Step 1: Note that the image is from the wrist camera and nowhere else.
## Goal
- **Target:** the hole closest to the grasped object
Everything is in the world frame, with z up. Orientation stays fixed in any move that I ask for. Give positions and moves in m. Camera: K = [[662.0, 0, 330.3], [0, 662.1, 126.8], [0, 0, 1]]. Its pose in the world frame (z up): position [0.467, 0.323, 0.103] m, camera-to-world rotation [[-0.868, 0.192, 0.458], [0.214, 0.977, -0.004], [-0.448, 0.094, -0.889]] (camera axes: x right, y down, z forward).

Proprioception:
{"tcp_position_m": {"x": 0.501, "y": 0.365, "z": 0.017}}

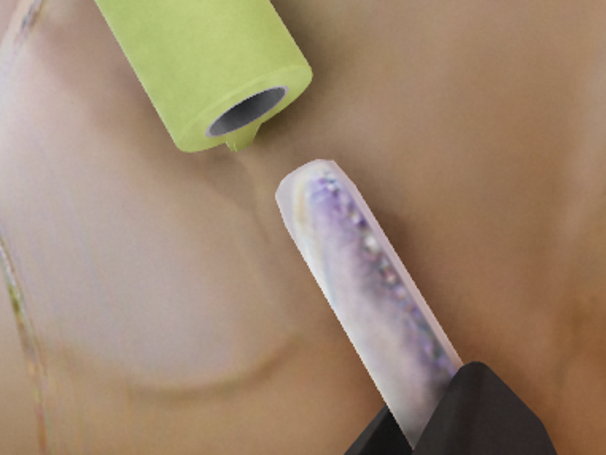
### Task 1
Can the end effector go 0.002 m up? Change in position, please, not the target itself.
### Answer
{"x": 0.000, "y": 0.000, "z": 0.002}

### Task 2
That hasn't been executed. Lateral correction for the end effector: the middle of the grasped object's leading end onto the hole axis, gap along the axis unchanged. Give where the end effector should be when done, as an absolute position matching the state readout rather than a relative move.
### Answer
{"x": 0.504, "y": 0.366, "z": 0.016}
